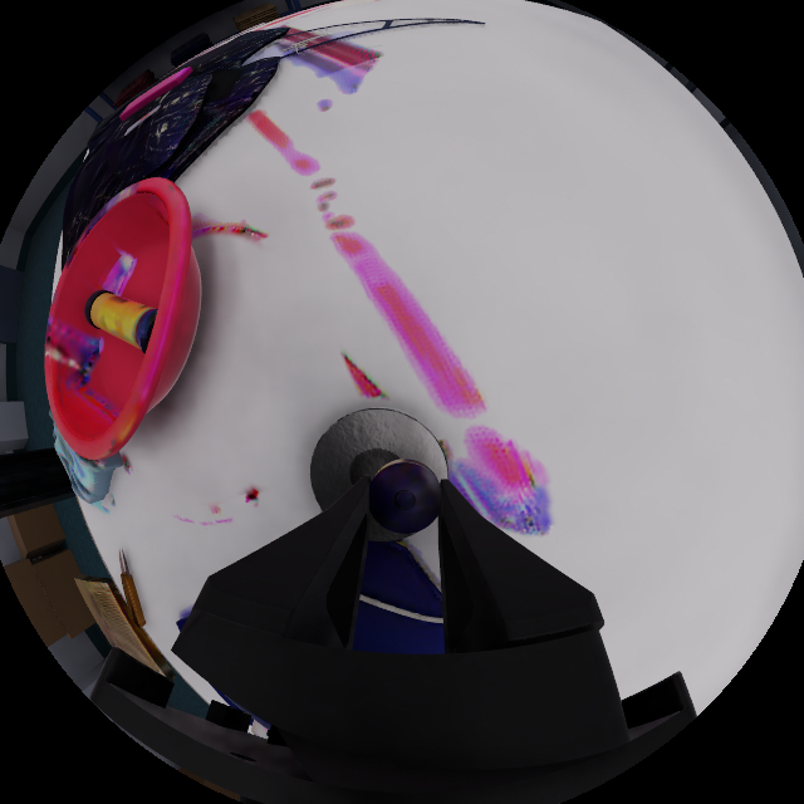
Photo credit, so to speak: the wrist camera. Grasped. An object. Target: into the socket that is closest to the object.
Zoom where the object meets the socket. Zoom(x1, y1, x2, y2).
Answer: zoom(280, 350, 500, 570)
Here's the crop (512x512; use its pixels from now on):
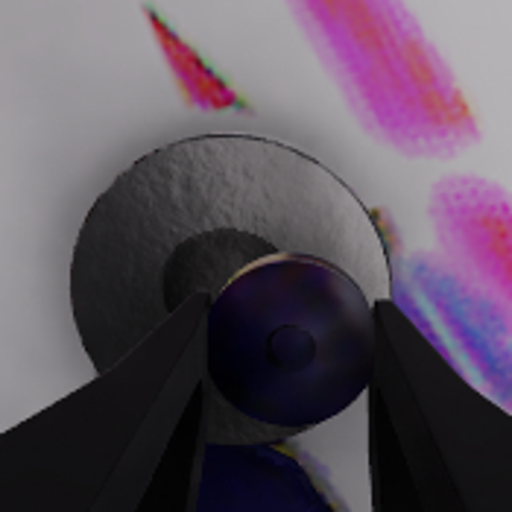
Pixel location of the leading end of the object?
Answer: [292, 329]
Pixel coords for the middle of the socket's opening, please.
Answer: [227, 300]
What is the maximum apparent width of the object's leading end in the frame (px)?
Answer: 161 px
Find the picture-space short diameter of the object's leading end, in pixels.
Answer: 152 px
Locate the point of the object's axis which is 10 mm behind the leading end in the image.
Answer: [290, 346]
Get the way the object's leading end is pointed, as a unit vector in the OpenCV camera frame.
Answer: [0.03, 0.04, 1.00]
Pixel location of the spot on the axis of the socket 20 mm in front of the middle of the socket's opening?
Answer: [212, 331]
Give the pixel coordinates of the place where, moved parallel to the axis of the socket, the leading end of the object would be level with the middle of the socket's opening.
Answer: [293, 306]
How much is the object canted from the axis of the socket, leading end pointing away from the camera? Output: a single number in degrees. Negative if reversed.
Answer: 2.6
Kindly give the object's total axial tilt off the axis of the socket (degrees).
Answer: 2.6°
